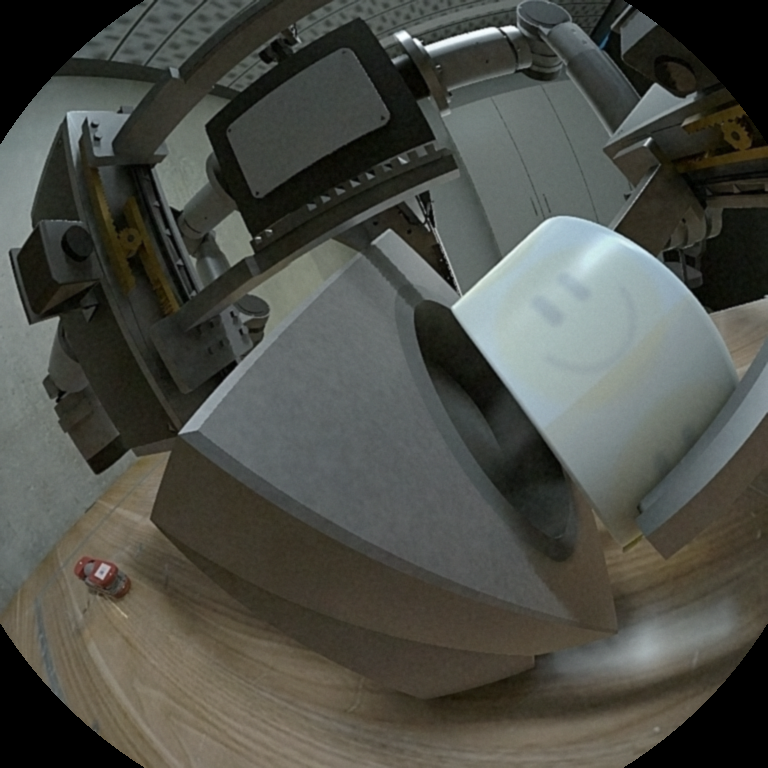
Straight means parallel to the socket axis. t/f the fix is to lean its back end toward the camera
true
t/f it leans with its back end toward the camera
false
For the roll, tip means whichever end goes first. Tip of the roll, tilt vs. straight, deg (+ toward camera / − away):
8°
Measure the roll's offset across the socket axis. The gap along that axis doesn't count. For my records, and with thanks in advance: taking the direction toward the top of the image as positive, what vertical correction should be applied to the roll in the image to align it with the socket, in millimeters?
+8.3 mm
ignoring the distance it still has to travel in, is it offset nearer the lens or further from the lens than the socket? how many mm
nearer the lens, 5.1 mm
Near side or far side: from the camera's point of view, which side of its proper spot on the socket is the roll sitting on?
Near side
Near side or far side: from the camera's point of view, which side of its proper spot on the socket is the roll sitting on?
Near side
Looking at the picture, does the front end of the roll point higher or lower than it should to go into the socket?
lower
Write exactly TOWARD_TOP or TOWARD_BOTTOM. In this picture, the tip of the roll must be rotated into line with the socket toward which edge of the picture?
TOWARD_TOP
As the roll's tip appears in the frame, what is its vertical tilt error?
Tip tilted down
